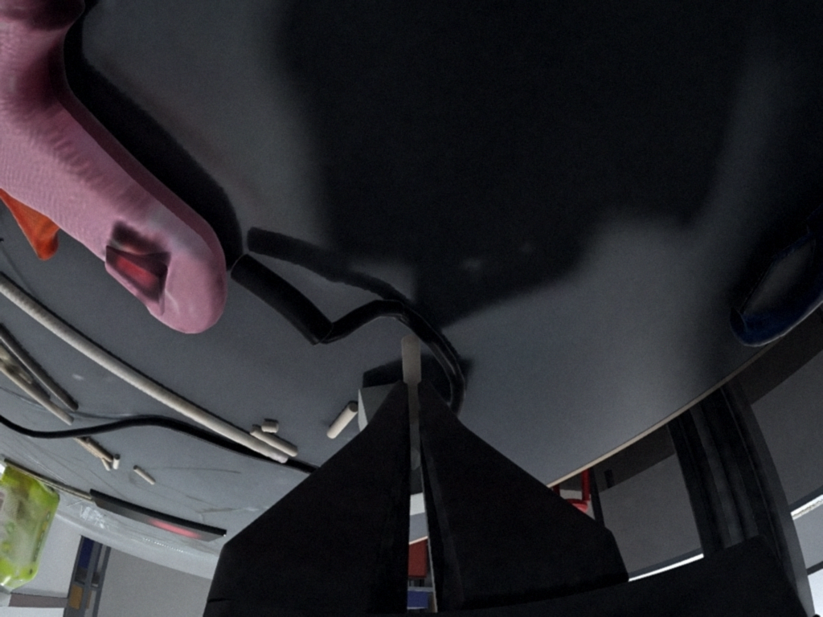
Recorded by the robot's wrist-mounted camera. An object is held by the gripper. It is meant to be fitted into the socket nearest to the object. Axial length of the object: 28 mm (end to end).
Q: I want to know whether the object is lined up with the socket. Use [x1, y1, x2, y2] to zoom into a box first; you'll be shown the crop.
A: [340, 340, 510, 510]
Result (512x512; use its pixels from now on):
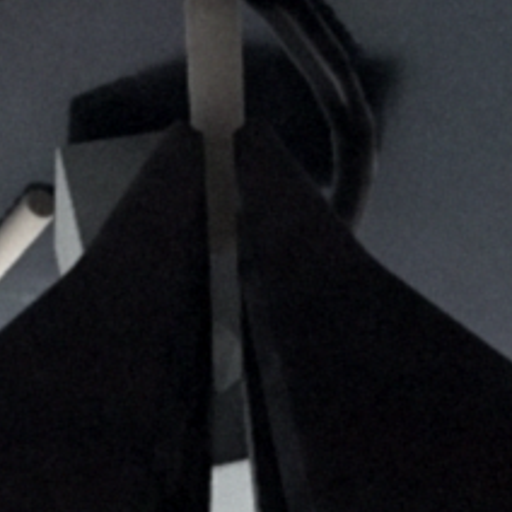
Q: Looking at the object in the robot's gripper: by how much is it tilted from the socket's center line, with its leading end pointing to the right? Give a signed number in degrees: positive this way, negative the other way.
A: 12.0
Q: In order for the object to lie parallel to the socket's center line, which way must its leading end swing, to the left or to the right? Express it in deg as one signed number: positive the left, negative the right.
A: 12.0
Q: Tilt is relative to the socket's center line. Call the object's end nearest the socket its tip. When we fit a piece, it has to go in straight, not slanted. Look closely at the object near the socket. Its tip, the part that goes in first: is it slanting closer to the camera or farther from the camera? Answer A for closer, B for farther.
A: A
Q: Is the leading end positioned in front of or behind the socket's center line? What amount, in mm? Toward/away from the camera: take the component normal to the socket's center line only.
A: 4 mm behind
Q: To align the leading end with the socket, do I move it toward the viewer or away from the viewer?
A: Toward
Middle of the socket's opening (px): (200, 356)
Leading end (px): (222, 242)
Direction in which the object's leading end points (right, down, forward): [0.04, 0.88, 0.47]
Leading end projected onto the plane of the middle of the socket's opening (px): (201, 326)
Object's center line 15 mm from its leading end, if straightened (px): (243, 159)
